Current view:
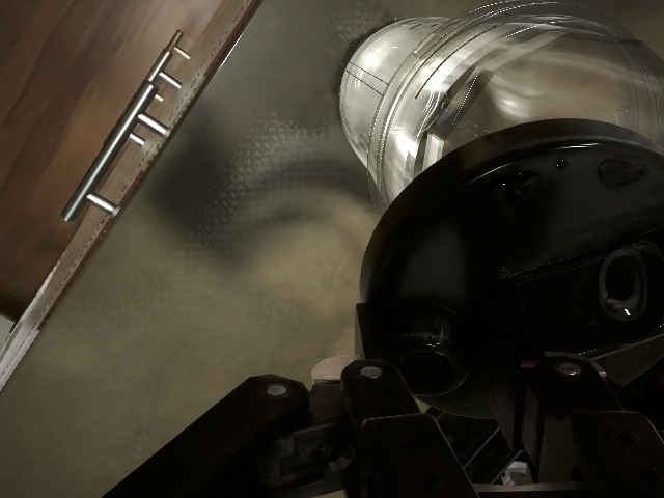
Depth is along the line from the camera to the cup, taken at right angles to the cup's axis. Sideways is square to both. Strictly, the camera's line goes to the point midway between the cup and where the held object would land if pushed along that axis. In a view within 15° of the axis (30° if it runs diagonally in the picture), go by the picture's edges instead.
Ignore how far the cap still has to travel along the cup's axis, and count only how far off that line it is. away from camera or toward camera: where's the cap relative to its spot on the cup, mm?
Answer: toward camera, 2.2 mm
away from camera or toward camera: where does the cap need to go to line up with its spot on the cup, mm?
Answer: away from camera, 2.2 mm
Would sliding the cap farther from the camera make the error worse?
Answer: No
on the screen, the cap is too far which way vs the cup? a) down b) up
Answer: a
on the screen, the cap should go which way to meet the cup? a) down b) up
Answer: b
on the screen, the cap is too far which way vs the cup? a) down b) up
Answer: a
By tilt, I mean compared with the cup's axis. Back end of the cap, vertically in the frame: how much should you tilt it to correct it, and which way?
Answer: 13°, up
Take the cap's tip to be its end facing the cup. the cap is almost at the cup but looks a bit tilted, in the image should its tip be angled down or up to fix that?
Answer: its tip should be angled down.
